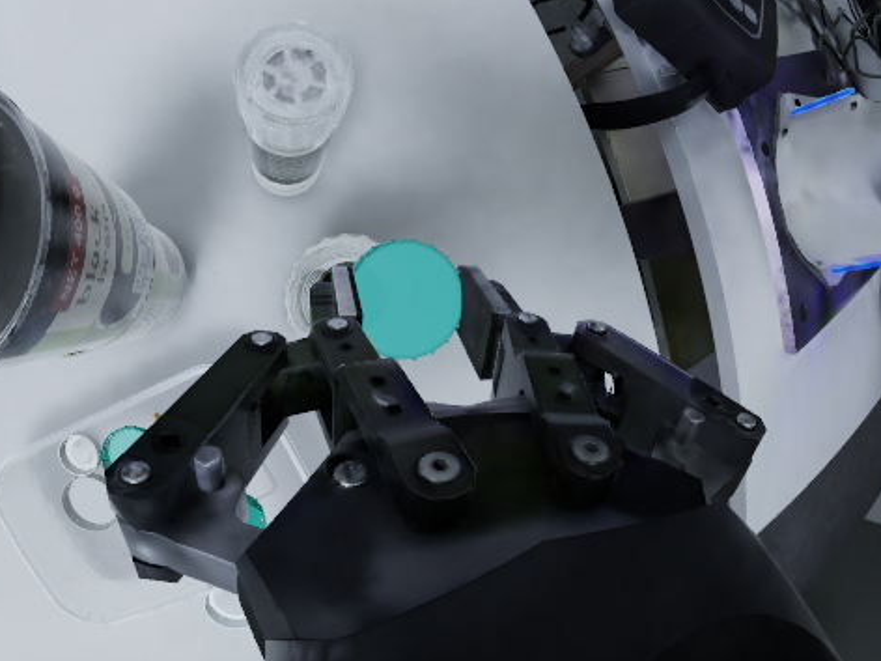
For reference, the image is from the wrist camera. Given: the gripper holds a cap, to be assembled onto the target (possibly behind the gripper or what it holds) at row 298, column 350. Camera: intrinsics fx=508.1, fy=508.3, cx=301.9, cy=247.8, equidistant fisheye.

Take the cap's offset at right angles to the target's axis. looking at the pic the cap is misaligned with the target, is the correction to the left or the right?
to the left
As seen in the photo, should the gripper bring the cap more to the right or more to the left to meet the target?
It should bring it more to the left.
